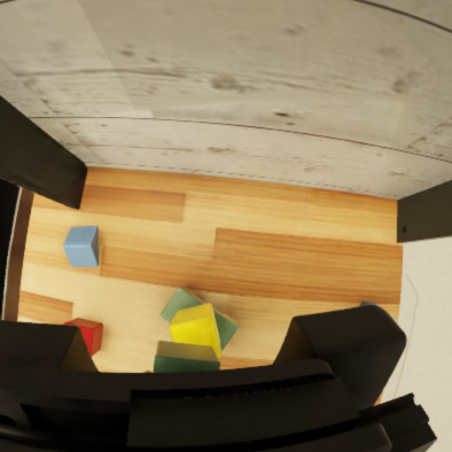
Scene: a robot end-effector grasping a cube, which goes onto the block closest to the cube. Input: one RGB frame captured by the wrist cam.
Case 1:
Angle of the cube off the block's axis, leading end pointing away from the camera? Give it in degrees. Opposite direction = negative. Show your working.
Leading end at (182, 368)
10 mm back along its center line: (182, 374)
If it were straight, that would be at (180, 374)
The difference has a component of 0.5 px towards the camera
At about 1.8 px/mm, that's 0.5 / 1.8 = 0.3 mm
Its back end leans asin(0.3 / 10) = 2° that way, so its leading end points away from the camera
Final answer: 2

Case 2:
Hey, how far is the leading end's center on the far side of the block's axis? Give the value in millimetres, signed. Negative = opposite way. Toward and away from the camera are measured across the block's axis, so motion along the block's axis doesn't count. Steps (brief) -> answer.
Leading end at (182, 368), block at (195, 341)
Gap along the axis ≈ 35.7 mm
Pushed straight on, it lands at (186, 349)
Its miss has a component of 9.8 px away from the camera
Scale that way ≈ 1.48 px/mm
Offset = 9.8 / 1.48 = 6.6 mm
Final answer: 6.6

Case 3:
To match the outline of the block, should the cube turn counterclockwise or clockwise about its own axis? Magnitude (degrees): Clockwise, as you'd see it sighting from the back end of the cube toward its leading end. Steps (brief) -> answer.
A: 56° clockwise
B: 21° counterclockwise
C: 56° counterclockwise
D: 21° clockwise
Across its leading end, its midline runs from (154, 364) to (209, 370)
Matched to the block, that would run from (155, 374) to (209, 361)
So it's rolled about 21° clockwise
Final answer: B

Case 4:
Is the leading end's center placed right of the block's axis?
no

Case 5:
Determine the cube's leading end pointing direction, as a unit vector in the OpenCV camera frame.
[0.02, 0.16, 0.99]

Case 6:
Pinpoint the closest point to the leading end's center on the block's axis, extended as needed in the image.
(191, 358)
